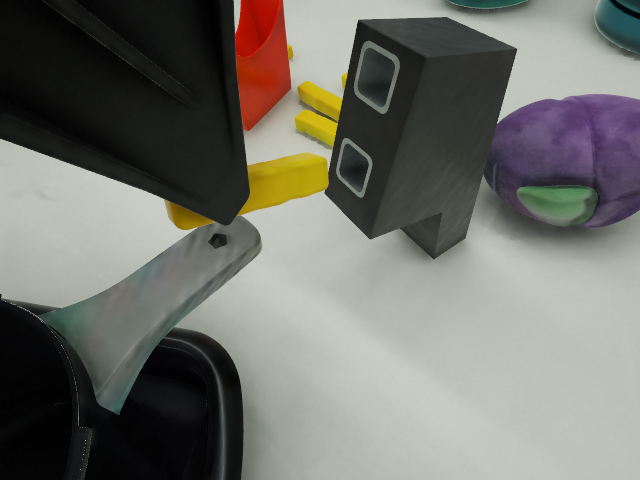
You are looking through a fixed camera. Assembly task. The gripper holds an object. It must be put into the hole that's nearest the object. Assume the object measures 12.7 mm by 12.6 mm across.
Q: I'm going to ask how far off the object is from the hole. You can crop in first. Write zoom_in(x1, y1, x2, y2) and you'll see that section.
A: zoom_in(220, 50, 430, 260)
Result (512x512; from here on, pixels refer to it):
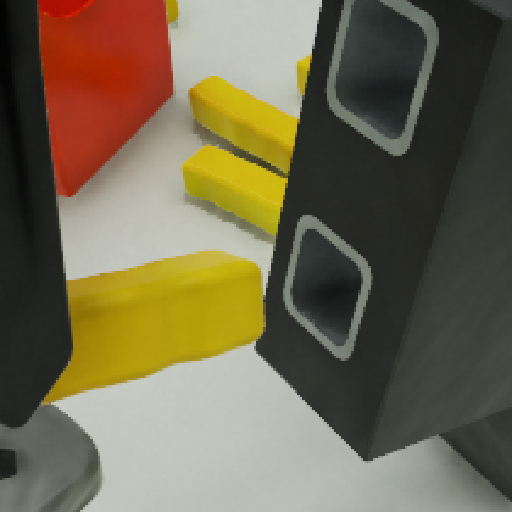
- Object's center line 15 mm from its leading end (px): [157, 315]
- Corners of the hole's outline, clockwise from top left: [305, 220], [365, 271], [343, 353], [288, 301]
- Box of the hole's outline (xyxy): [288, 220, 365, 353]
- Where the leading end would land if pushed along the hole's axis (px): [355, 265]
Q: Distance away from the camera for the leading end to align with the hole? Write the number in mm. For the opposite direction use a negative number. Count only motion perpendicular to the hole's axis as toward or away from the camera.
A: +8.9
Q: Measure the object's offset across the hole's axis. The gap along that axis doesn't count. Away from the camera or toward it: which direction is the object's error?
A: Toward the camera.
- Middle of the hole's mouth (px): [324, 287]
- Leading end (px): [248, 292]
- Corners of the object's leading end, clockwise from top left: [225, 247], [267, 259], [271, 338], [230, 322]
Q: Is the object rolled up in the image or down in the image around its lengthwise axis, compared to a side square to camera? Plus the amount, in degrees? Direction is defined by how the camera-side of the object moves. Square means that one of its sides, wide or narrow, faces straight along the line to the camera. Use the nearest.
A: Down, 19°
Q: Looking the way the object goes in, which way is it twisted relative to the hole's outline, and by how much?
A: Counterclockwise, 21°
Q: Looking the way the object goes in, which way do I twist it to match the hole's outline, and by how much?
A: Clockwise, 21°
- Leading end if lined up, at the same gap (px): [221, 314]
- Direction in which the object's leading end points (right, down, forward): [0.82, -0.29, 0.49]
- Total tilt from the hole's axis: 0°
